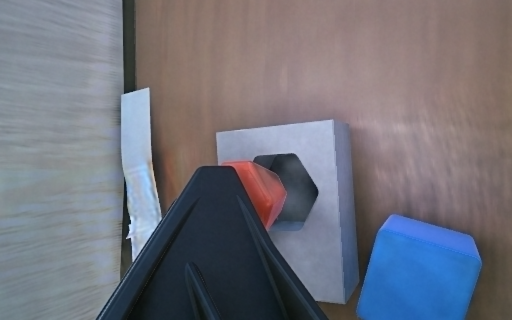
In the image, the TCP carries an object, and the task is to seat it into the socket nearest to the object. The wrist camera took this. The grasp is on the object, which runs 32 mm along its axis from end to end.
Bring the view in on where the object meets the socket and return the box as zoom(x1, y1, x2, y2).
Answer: zoom(230, 140, 360, 270)
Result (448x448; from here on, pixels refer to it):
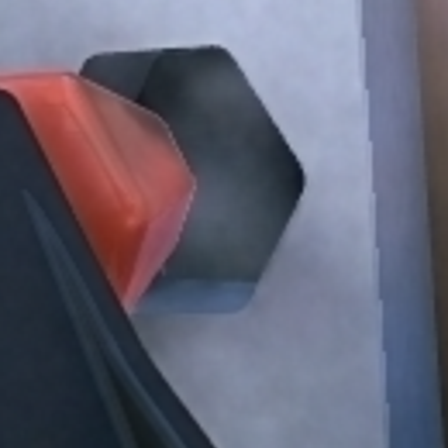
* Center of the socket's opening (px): (163, 181)
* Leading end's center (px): (141, 180)
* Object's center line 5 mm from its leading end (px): (107, 189)
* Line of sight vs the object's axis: 45.8 degrees
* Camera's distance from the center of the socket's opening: 13.5 cm
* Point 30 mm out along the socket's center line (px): (23, 218)
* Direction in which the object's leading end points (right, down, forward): [0.72, -0.12, 0.68]
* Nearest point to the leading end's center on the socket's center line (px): (145, 185)
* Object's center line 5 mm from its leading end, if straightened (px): (121, 185)
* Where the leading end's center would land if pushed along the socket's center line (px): (159, 175)

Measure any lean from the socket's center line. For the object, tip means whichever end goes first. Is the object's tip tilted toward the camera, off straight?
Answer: Yes.

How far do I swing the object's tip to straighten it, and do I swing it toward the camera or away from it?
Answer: 20.6°, away from the camera

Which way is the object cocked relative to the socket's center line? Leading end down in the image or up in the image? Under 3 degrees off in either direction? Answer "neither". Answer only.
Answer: neither
